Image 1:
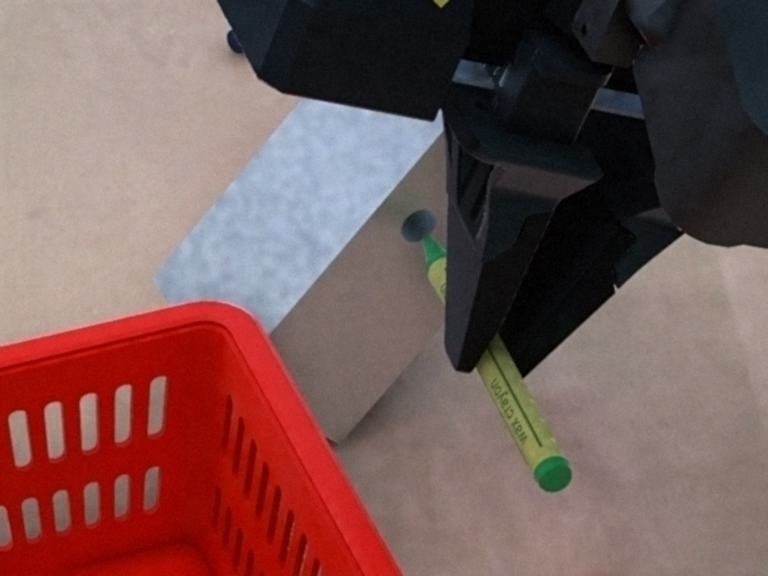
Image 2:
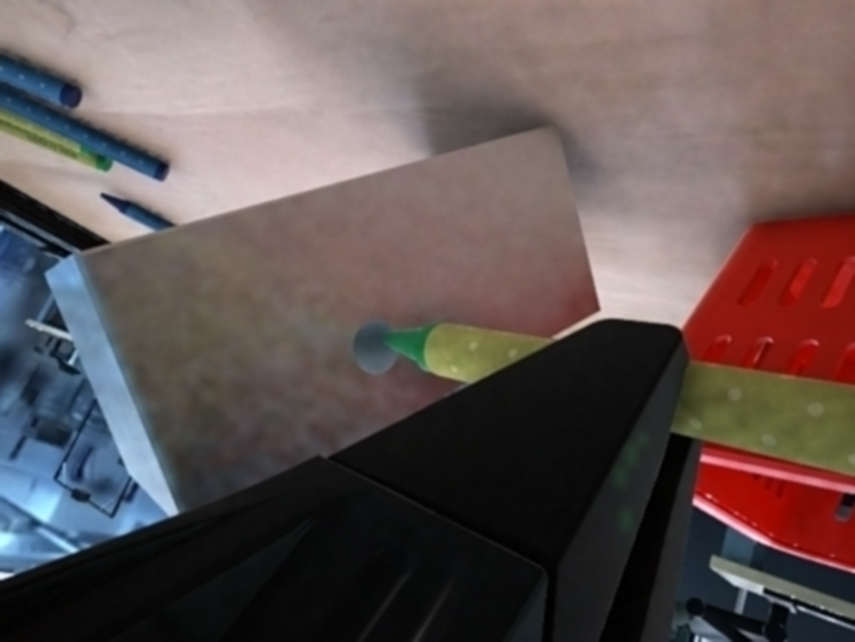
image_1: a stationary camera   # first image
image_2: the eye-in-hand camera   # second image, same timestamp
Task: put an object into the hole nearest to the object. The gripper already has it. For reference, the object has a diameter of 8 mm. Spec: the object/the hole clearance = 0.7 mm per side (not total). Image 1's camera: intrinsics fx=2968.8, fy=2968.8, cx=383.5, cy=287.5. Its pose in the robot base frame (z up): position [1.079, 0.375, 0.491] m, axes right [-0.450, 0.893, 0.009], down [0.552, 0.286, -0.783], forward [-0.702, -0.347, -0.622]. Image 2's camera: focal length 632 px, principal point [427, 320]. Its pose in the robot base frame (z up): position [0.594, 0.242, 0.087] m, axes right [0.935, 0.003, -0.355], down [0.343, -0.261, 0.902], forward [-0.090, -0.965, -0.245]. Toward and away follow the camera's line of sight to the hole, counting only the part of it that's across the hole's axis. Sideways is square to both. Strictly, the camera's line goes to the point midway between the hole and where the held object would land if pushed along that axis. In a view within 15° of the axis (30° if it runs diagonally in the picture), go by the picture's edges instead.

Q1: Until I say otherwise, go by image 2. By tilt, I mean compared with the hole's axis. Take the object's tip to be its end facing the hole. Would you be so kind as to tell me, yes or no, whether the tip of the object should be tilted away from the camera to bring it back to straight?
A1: Yes
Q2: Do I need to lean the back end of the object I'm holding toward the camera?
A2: Yes.
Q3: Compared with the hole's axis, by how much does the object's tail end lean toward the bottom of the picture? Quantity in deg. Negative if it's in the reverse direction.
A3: +5.1
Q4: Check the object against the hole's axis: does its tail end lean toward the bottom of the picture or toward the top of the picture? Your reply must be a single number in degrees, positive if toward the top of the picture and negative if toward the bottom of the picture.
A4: -5.1
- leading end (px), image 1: [426, 237]
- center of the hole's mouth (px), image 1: [418, 225]
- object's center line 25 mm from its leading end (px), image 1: [458, 298]
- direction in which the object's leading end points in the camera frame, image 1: [-0.29, -0.57, 0.77]
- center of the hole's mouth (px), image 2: [376, 347]
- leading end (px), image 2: [386, 337]
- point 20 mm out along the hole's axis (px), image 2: [446, 352]
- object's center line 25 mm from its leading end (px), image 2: [497, 359]
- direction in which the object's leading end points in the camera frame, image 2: [-0.67, -0.10, 0.74]
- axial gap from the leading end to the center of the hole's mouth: 3.0 mm
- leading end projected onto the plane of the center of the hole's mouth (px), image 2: [377, 337]
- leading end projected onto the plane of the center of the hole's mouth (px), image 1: [420, 230]
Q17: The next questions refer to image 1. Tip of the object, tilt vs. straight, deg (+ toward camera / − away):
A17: -6.2°
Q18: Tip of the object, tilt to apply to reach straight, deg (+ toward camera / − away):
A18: 6.2°
